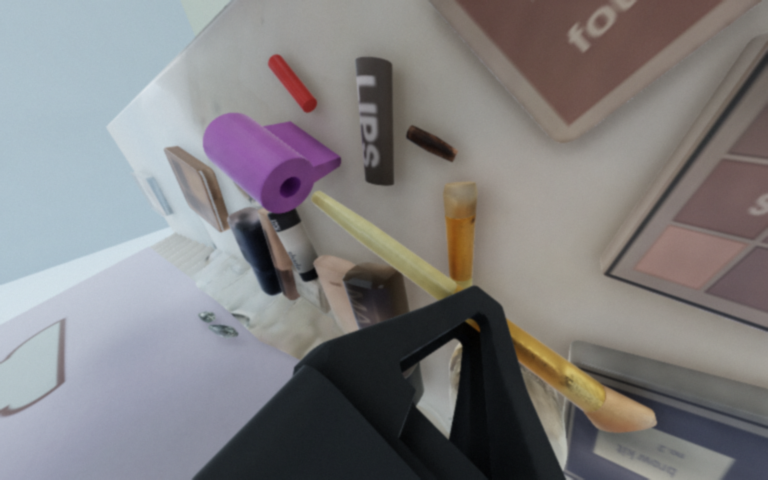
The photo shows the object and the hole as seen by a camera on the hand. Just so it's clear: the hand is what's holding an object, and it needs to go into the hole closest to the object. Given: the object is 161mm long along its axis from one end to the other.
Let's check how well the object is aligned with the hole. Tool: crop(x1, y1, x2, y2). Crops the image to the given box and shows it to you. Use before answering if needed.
crop(270, 150, 390, 270)
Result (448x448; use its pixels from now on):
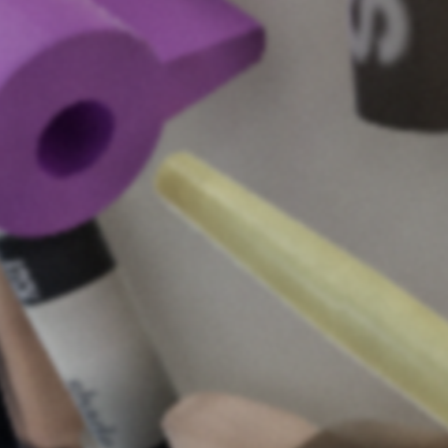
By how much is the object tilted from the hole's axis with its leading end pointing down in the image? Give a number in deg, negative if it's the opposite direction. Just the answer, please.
3
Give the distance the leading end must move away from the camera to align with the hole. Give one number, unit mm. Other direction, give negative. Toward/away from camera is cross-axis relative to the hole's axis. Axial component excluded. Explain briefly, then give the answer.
Leading end at [168, 171], hole at [76, 139]
Gap along the axis ≈ 11.2 mm
Pushed straight in, it lands at [111, 126]
Its miss has a component of 18.2 px away from the camera
Scale that way ≈ 4.91 px/mm
Offset = 18.2 / 4.91 = 3.7 mm
So: -3.7
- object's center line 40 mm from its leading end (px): [404, 337]
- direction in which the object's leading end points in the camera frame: [-0.80, -0.56, 0.19]
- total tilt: 4 degrees
